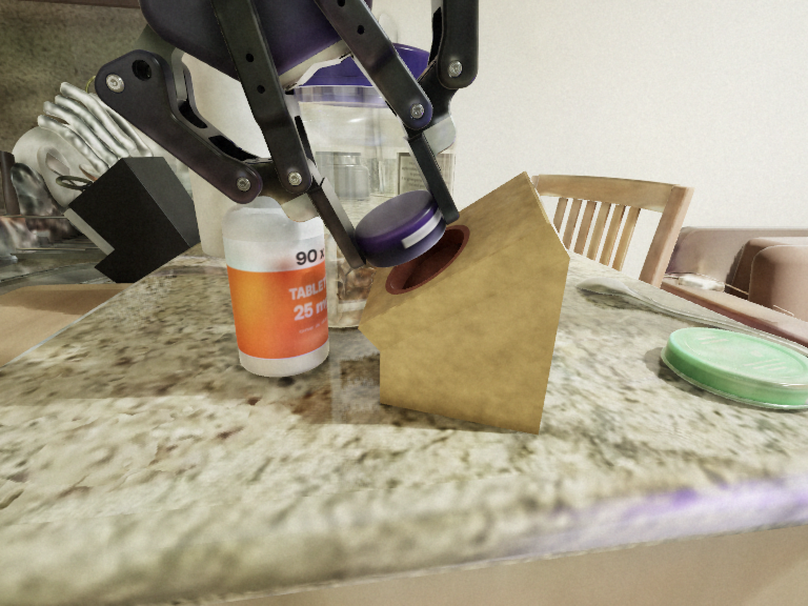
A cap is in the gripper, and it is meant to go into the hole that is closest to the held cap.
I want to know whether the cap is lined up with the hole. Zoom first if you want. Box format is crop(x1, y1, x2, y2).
crop(330, 160, 520, 350)
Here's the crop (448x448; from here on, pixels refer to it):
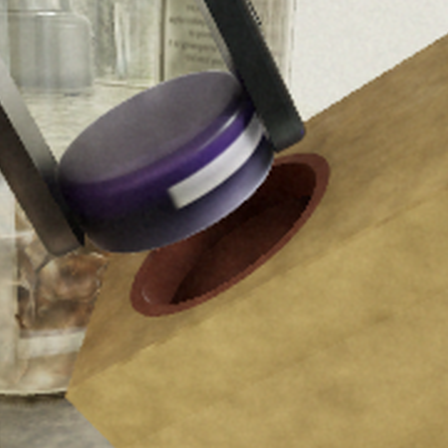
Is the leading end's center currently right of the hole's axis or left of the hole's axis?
Left
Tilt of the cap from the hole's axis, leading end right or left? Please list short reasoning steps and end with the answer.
Leading end at [179, 190]
10 mm back along its center line: [156, 147]
If it were straight, that would be at [148, 150]
The difference has a component of 8.6 px right
At about 5.33 px/mm, that's 8.6 / 5.33 = 1.6 mm
Its back end leans asin(1.6 / 10) = 9° that way, so its leading end points left
So: Left
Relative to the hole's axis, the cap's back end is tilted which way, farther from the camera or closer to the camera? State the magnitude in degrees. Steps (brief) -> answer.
If it were straight, the cap would be seen about 73° from end-on
It's seen about 65° from end-on
Its back end leans 73 - 65 = 8° closer to the camera, so its leading end points farther from the camera
So: 8° closer
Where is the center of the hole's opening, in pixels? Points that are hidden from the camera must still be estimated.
[225, 231]
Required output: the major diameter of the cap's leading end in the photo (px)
208
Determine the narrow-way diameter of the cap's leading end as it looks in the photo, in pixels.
87
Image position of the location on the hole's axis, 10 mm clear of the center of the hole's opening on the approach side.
[196, 193]
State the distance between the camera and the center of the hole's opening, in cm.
18.7 cm
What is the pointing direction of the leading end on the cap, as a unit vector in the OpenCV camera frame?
[0.43, 0.73, 0.53]
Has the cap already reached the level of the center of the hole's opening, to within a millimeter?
No
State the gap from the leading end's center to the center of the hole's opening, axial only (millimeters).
12.9
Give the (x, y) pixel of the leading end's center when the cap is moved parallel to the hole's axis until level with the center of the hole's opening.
[217, 239]
